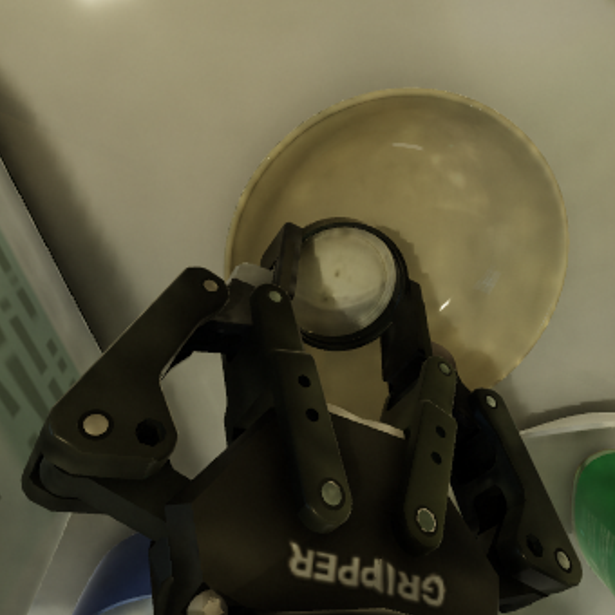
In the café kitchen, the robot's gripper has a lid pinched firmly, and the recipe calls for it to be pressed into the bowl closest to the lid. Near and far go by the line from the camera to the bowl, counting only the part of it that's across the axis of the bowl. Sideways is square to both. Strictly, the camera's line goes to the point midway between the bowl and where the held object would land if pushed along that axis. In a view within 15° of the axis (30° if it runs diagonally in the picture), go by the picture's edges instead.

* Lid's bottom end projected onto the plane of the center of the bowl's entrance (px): (335, 274)
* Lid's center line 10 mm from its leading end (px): (342, 286)
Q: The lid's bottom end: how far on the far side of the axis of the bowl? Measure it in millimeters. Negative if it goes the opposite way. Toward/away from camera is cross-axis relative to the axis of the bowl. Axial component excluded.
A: -15.3
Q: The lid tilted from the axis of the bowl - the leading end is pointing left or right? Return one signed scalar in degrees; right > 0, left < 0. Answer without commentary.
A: -5
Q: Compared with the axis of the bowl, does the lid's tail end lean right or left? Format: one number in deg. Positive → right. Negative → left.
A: 5
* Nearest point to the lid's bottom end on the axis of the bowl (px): (408, 278)
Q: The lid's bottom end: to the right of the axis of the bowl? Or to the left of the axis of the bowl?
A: Left
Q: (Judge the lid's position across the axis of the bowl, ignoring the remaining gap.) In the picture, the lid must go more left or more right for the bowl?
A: More right
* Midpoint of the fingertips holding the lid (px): (343, 266)
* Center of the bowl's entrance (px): (405, 274)
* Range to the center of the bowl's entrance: 21.2 cm
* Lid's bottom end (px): (336, 279)
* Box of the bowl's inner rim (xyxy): [231, 95, 563, 419]
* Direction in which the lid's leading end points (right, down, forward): [-0.24, -0.26, 0.94]
